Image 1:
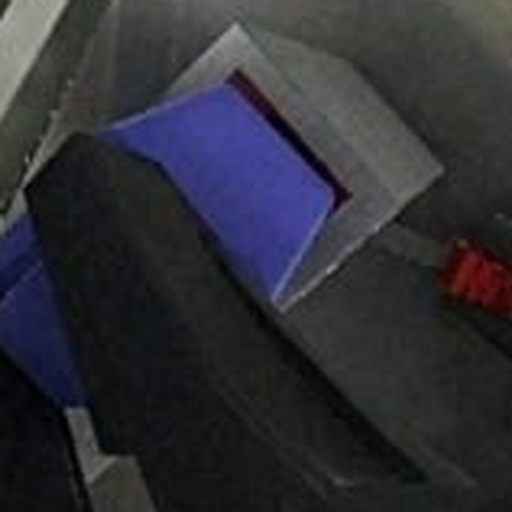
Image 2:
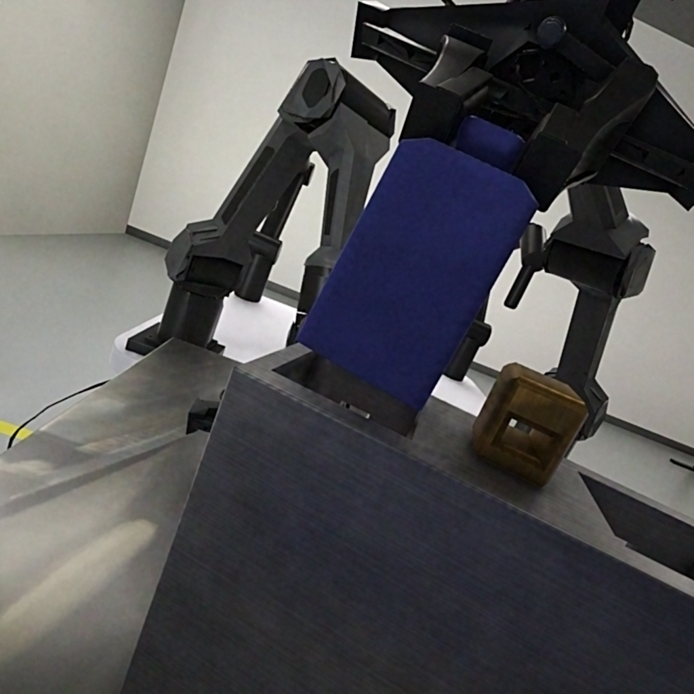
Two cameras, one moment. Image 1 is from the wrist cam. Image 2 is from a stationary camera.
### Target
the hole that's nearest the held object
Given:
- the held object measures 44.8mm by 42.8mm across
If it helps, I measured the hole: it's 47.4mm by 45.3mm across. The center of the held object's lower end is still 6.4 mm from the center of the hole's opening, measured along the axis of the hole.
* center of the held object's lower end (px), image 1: (223, 194)
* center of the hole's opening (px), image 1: (231, 190)
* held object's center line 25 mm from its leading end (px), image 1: (191, 222)
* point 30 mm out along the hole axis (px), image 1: (188, 201)
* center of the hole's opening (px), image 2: (357, 386)
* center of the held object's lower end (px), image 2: (365, 370)
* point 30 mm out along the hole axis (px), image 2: (391, 307)
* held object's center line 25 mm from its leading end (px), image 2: (400, 306)
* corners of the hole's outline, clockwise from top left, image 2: (271, 370), (318, 348), (425, 398), (411, 439)
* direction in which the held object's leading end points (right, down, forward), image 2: [-0.47, 0.87, 0.11]
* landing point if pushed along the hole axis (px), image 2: (358, 386)
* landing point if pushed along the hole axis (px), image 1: (231, 192)
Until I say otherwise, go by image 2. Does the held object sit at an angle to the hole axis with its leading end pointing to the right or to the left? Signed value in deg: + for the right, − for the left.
-5
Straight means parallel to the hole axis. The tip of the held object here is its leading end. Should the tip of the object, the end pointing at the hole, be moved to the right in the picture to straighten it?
Yes
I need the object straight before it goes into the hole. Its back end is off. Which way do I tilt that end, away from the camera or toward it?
Toward the camera.
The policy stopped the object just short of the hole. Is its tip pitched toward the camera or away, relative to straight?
Its tip is pitched toward the camera.
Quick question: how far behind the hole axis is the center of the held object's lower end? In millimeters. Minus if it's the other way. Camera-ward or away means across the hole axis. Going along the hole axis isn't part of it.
0
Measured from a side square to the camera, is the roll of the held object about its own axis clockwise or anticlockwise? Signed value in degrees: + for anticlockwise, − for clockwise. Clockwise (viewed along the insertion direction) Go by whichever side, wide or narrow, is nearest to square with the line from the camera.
-5
